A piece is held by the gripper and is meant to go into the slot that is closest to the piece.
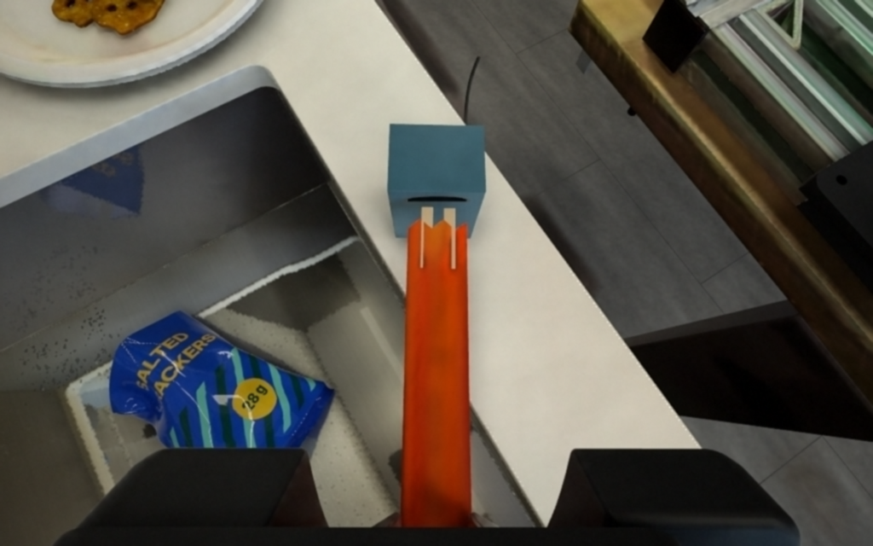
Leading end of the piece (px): [438, 208]
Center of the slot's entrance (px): [437, 199]
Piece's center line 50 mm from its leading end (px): [437, 321]
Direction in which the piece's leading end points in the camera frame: [0.01, -0.96, 0.27]
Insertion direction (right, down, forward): [0.00, -0.96, 0.27]
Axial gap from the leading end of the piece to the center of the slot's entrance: 5 mm
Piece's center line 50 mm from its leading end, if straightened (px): [438, 321]
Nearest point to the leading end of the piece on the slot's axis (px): [437, 210]
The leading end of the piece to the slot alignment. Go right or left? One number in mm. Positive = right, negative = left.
-1
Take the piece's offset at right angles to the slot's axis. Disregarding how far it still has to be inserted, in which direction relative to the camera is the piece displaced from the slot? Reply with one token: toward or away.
toward
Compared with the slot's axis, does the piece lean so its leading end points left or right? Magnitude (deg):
Right, 1 degree
